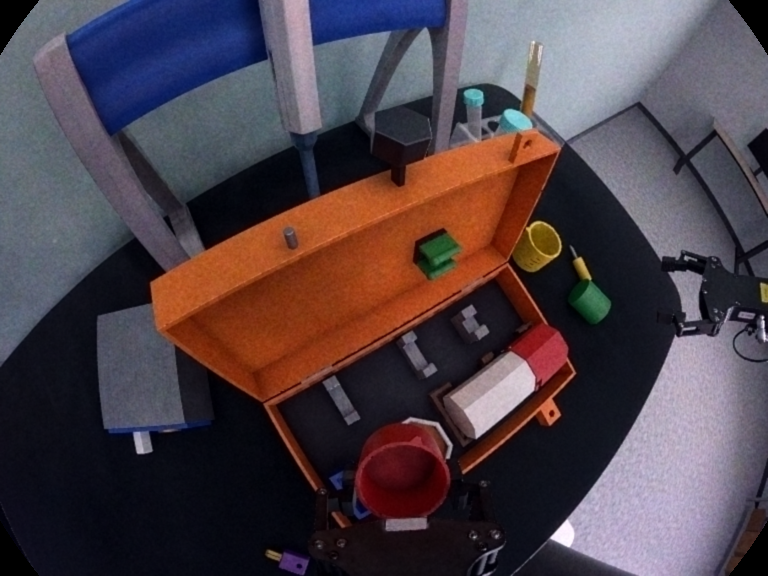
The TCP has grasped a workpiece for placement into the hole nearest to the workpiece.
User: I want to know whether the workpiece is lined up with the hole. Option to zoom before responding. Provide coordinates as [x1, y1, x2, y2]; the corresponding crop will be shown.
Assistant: [270, 320, 470, 520]
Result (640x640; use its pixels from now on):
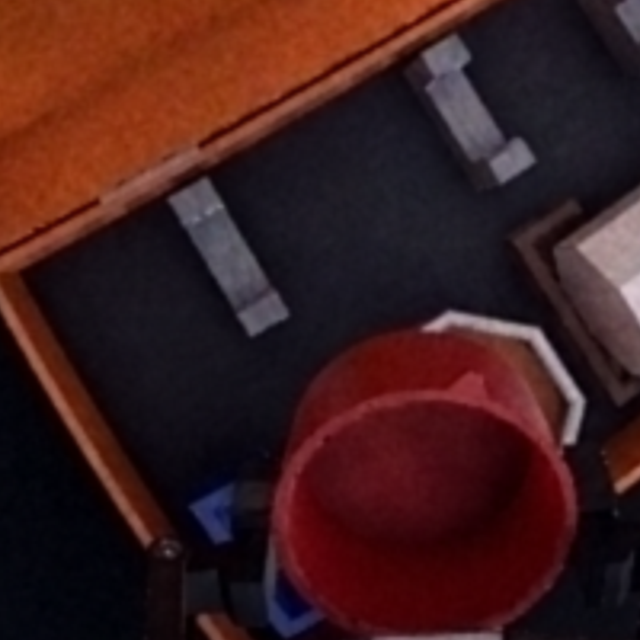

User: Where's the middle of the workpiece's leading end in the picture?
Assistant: x=417, y=445

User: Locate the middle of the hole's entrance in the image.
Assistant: x=469, y=428

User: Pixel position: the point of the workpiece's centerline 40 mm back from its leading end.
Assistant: x=424, y=521

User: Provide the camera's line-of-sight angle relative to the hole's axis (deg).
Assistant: 17°

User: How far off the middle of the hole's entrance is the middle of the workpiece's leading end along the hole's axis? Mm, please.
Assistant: Unclear from this far: probably 43 to 74 mm. A closer look would settle it.

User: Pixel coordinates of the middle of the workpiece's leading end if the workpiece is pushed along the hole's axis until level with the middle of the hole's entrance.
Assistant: x=376, y=404

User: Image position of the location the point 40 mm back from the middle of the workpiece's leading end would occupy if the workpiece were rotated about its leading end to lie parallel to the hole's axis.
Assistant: x=459, y=485

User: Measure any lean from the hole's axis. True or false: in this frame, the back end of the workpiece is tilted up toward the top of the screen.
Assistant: False

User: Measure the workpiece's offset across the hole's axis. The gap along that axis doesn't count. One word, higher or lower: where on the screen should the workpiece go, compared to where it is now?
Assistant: lower

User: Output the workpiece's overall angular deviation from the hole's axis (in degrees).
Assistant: 14°
